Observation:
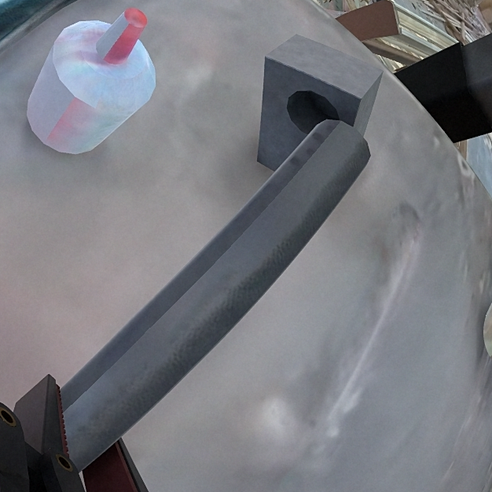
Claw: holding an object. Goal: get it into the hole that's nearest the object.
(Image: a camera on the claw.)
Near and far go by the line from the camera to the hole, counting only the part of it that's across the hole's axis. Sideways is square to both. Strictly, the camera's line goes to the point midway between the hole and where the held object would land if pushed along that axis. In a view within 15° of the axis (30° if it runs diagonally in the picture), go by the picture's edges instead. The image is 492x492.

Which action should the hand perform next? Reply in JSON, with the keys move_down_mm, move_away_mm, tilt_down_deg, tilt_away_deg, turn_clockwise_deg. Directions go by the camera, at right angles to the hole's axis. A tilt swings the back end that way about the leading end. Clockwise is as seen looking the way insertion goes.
{"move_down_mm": -25.6, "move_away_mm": 16.5, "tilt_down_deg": -1, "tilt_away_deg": -5, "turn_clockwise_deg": 0}
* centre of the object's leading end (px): [342, 144]
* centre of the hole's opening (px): [312, 115]
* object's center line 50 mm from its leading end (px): [298, 199]
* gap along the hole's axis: 19 mm
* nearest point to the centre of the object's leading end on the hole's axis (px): [298, 129]
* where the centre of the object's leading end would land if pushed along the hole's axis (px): [354, 128]
